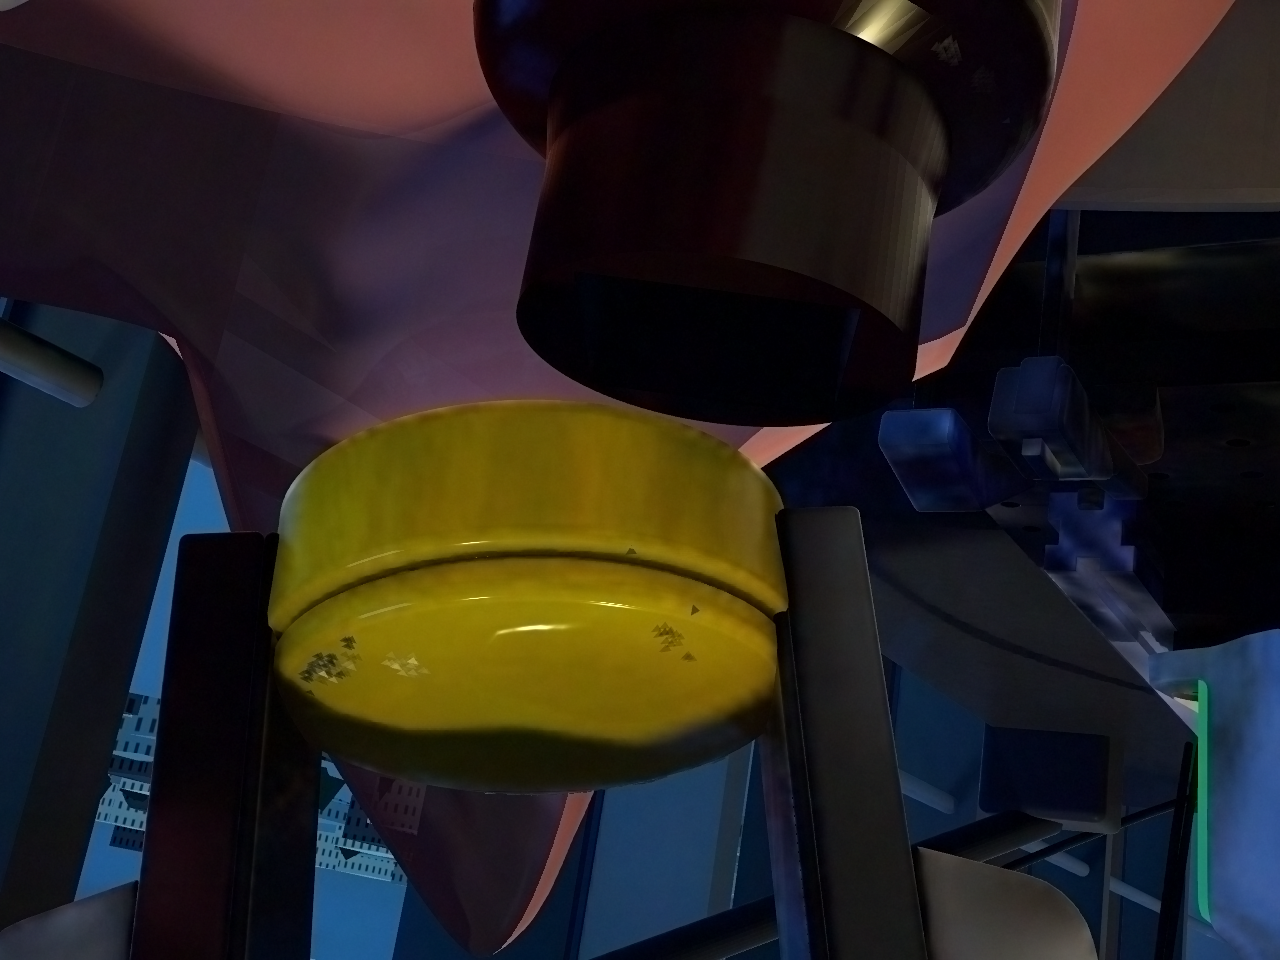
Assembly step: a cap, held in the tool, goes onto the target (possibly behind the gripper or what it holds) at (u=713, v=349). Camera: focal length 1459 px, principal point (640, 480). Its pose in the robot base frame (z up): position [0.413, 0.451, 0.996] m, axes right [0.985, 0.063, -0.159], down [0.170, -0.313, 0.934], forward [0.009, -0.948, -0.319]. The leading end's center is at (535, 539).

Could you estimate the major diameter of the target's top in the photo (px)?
404 px

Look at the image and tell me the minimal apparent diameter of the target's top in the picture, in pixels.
167 px

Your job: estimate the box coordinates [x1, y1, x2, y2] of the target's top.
[517, 250, 917, 427]

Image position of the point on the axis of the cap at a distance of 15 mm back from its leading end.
(535, 715)

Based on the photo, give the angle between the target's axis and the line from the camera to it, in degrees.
66°

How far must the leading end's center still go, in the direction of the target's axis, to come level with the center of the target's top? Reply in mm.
16 mm

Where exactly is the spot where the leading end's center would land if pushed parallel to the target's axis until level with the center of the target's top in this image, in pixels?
(569, 360)

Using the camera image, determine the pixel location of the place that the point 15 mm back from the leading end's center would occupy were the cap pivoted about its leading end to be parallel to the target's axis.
(500, 723)

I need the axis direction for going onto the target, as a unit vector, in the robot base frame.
[0.00, 0.00, -1.00]

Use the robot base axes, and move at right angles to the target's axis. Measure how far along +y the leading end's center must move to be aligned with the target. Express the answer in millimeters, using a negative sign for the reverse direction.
+7

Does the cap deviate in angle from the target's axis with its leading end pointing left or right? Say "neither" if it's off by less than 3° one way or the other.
left

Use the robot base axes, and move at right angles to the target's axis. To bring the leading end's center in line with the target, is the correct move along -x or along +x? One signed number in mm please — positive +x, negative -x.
+11

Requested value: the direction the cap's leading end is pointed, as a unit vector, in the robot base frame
[-0.17, -0.22, -0.96]

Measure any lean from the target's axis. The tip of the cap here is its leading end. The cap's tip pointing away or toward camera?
away

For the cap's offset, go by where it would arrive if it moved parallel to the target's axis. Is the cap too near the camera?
No

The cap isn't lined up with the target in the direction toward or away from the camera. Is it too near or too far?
Too far

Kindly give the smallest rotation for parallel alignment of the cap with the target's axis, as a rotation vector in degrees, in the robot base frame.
[13, -10, 0]
